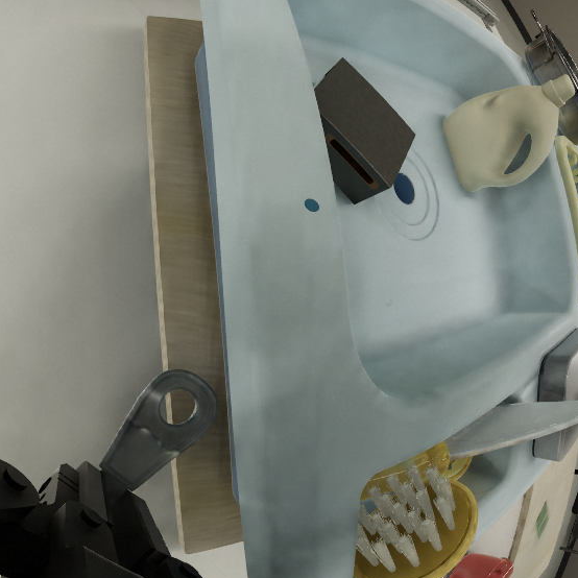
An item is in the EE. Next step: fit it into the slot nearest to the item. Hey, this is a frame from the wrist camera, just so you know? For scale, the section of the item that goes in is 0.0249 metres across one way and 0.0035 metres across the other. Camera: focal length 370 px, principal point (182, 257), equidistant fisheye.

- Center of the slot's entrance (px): (352, 161)
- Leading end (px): (202, 379)
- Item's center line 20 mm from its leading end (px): (164, 425)
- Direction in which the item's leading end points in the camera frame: [0.62, -0.69, 0.36]
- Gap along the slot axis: 106.0 mm
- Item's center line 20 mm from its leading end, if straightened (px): (164, 425)
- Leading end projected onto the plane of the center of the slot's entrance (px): (347, 173)

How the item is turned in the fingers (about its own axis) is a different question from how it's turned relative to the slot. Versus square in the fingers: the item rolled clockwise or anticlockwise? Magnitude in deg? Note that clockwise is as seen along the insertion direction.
10 degrees anticlockwise

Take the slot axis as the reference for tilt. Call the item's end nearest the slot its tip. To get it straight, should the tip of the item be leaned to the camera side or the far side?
Lean it 4° to the camera side.

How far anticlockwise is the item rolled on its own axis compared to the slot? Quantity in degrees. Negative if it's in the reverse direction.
9

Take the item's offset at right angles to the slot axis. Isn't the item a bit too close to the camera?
No

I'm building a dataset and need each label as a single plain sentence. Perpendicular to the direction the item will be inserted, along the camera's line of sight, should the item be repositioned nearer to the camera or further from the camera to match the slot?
It should be repositioned nearer to the camera.
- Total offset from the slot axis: 7.7 mm
